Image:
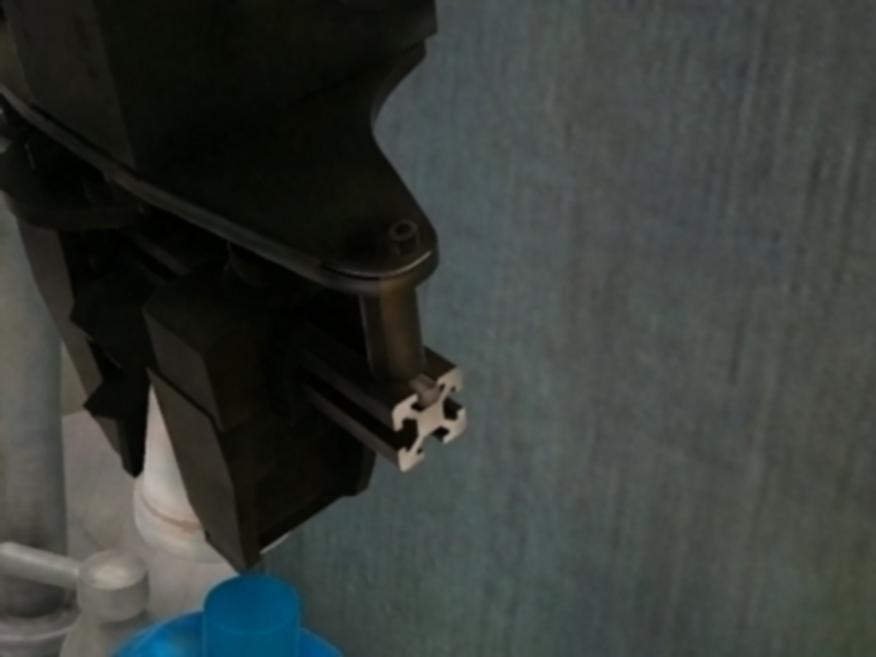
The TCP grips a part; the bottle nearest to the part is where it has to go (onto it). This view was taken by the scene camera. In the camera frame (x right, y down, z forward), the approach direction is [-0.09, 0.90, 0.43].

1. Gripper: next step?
Tilt the part's top 3° away from the camera, pivoting on its leading end. Move the part 5.9 mm right. Then slide it straight on.
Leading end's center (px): (216, 514)
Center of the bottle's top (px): (251, 601)
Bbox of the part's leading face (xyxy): [135, 467, 297, 565]
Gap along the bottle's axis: 16.1 mm
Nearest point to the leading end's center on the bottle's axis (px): (254, 518)
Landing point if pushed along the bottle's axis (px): (215, 598)
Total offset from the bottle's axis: 6.0 mm
